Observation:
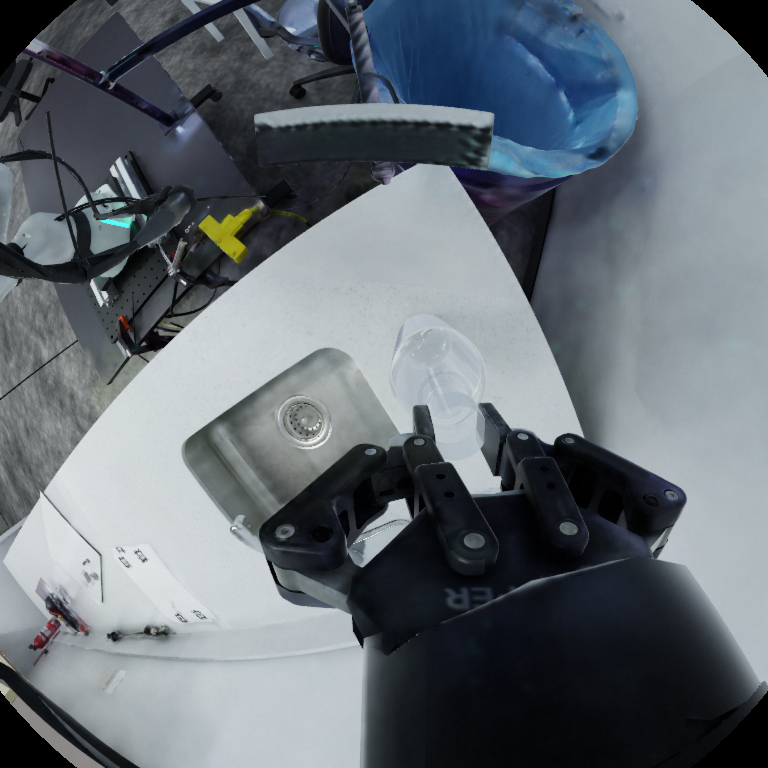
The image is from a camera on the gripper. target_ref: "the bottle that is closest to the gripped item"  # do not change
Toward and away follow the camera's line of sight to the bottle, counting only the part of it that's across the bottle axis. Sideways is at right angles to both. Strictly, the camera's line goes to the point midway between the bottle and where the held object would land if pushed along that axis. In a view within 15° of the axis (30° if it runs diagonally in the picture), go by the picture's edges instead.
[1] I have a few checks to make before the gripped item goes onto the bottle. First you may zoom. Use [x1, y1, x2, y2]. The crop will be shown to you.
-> [380, 350, 500, 470]
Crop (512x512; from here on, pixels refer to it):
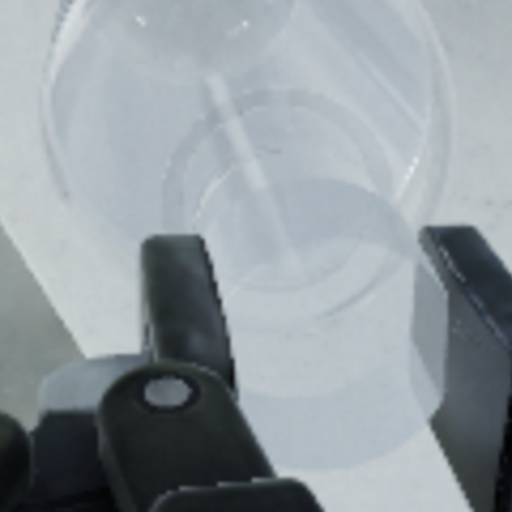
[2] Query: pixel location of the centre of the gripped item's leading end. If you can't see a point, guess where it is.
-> x=305, y=291
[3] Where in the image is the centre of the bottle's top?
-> x=279, y=206
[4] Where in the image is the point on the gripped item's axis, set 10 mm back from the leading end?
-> x=319, y=329
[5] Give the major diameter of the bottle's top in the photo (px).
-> 237
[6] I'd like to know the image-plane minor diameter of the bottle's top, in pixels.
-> 224
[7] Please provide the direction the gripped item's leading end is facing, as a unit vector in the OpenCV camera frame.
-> [0.02, -0.35, 0.94]
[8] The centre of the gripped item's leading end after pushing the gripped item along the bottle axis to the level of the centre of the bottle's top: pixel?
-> x=280, y=219
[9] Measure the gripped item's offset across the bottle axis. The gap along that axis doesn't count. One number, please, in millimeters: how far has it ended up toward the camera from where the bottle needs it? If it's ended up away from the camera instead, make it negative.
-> -1.8 mm
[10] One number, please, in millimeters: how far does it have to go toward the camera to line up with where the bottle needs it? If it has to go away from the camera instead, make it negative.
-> +1.8 mm
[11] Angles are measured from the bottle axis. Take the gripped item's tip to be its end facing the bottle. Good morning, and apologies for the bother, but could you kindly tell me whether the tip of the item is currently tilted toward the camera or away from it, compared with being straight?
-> Toward
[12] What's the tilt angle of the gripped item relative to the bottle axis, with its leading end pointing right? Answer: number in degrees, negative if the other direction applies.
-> -0.3
